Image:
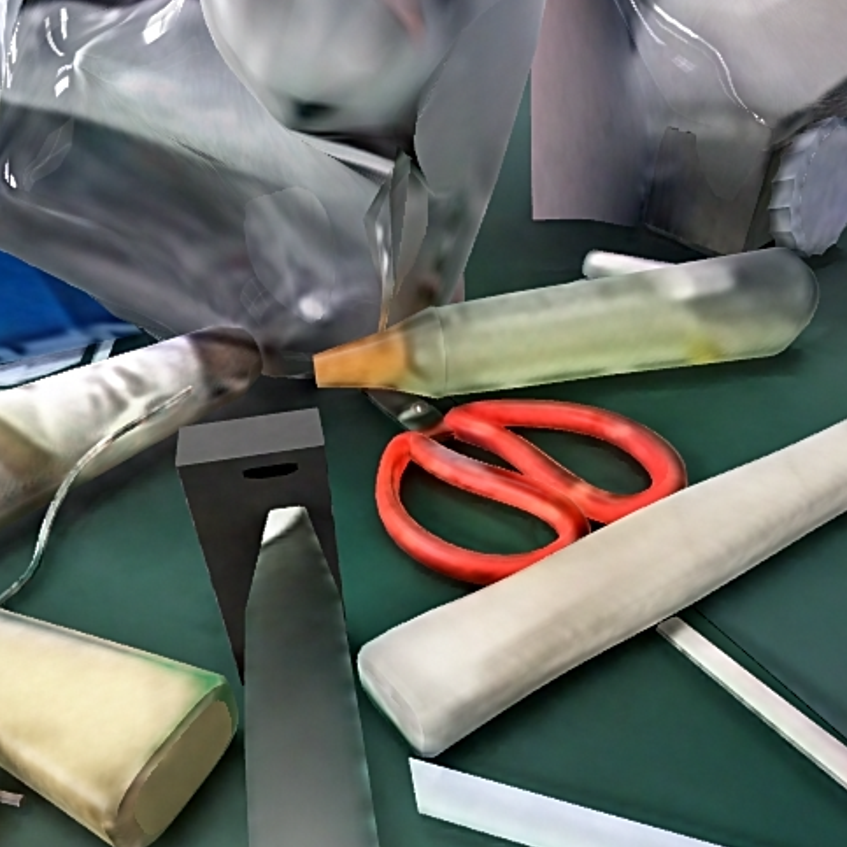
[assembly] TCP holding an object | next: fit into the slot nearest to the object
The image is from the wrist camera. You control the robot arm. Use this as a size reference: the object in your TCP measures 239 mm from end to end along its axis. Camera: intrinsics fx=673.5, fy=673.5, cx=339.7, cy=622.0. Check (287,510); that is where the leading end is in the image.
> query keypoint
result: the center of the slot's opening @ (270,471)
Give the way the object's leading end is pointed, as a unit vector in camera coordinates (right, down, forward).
[-0.13, -0.68, 0.72]

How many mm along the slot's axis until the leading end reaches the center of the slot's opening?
2.1 mm

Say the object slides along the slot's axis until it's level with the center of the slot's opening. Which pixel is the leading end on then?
(286,505)

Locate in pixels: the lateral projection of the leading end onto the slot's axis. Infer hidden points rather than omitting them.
(271,476)

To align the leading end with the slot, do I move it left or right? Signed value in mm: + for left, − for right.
2.9

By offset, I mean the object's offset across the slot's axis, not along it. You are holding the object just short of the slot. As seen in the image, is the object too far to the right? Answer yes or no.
Yes

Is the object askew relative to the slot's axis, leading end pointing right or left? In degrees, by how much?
left, 1 degree

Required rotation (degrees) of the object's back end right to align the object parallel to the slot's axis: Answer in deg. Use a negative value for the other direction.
-1

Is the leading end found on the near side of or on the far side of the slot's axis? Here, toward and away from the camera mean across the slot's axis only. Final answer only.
far side

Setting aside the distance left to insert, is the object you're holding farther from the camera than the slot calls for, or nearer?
Farther
